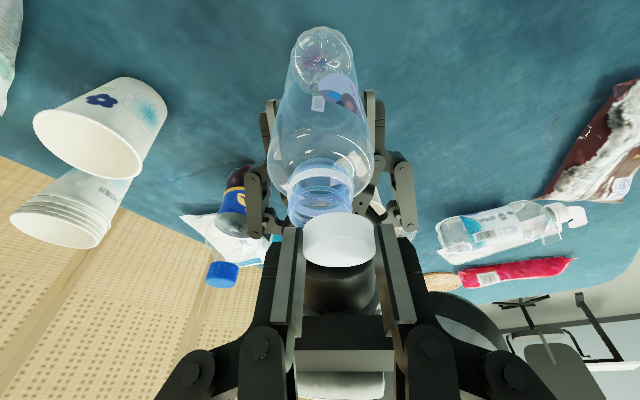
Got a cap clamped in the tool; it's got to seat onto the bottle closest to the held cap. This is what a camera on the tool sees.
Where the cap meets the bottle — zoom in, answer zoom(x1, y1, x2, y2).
zoom(260, 150, 430, 320)
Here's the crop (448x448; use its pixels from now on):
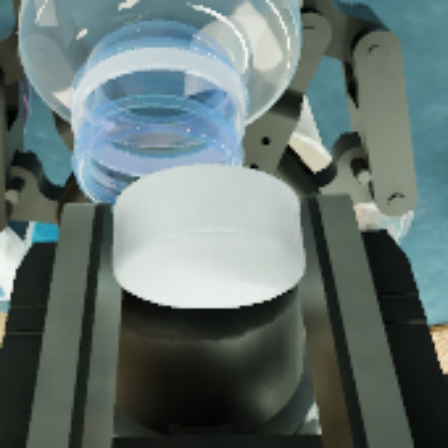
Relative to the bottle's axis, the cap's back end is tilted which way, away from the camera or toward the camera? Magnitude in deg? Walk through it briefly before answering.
Leading end at (205, 212)
10 mm back along its center line: (207, 266)
If it were straight, that would be at (208, 264)
The difference has a component of 2.4 px away from the camera
At about 2.93 px/mm, that's 2.4 / 2.93 = 0.8 mm
Its back end leans asin(0.8 / 10) = 5° that way, so its leading end points toward the camera
So: Away, 5°
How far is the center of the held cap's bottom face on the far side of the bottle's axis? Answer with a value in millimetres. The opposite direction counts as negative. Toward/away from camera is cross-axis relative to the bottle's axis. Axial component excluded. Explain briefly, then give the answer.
Leading end at (205, 212), bottle at (157, 178)
Gap along the axis ≈ 2.8 mm
Pushed straight on, it lands at (205, 198)
Its miss has a component of 20.1 px away from the camera
Scale that way ≈ 3.32 px/mm
Offset = 20.1 / 3.32 = 6.1 mm
So: 6.1
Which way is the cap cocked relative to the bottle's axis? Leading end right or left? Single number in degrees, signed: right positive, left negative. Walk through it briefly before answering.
Leading end at (205, 212)
10 mm back along its center line: (207, 266)
If it were straight, that would be at (208, 264)
The difference has a component of 0.2 px left
At about 6.16 px/mm, that's 0.2 / 6.16 = 0.0 mm
Its back end leans asin(0.0 / 10) = 0° that way
So: 0
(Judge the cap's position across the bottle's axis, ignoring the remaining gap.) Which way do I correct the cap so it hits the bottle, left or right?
left
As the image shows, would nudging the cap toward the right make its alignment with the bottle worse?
Yes
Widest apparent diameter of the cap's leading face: 184 px
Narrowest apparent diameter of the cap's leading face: 87 px
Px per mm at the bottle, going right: 5.9
